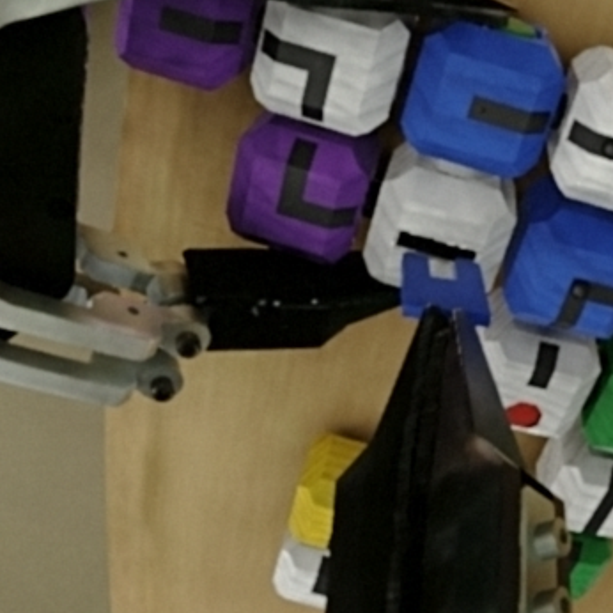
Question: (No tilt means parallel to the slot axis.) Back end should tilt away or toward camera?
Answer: away

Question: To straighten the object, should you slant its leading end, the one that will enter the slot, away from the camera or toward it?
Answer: toward

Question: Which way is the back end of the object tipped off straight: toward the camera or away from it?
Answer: The back end is tipped toward the camera.

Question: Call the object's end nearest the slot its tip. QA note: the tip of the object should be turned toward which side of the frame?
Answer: Right

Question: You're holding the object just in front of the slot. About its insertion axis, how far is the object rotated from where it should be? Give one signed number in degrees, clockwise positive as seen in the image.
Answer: -5°

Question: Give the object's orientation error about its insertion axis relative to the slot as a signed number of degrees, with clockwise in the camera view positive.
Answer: -5°

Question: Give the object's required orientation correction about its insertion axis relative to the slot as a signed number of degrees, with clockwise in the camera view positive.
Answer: 5°

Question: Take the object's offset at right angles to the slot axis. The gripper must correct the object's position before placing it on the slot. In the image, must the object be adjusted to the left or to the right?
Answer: To the left

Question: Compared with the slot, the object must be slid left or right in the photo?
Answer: Left

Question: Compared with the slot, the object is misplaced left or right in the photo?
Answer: Right
